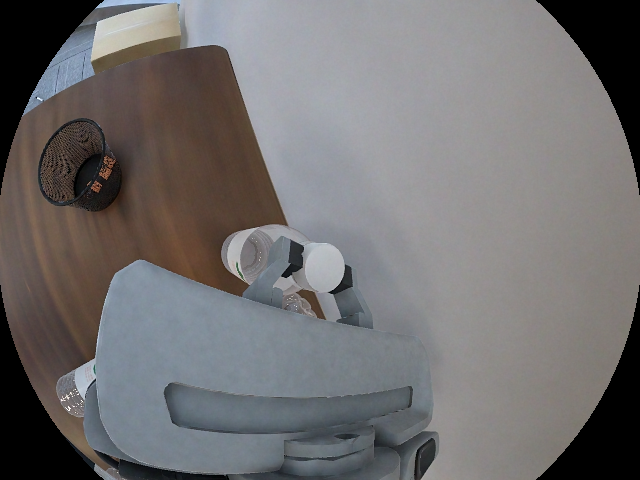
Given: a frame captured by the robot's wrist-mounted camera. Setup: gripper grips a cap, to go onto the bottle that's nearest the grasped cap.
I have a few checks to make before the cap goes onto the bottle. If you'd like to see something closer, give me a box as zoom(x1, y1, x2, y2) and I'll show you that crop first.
zoom(240, 220, 350, 330)
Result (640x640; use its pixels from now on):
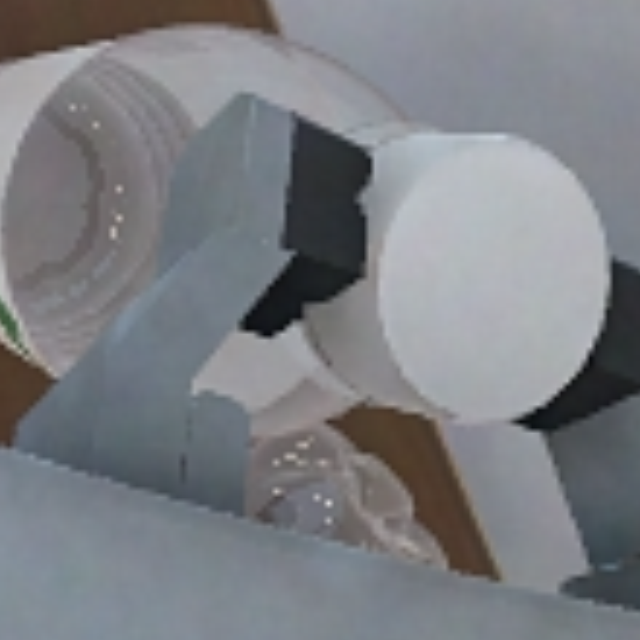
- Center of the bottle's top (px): (400, 264)
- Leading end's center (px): (410, 270)
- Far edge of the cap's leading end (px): (519, 287)
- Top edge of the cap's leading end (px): (432, 136)
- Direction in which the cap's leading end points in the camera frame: [-0.55, 0.03, 0.84]
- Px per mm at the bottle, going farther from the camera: 7.5
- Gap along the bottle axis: 1 mm
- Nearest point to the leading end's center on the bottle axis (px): (406, 265)
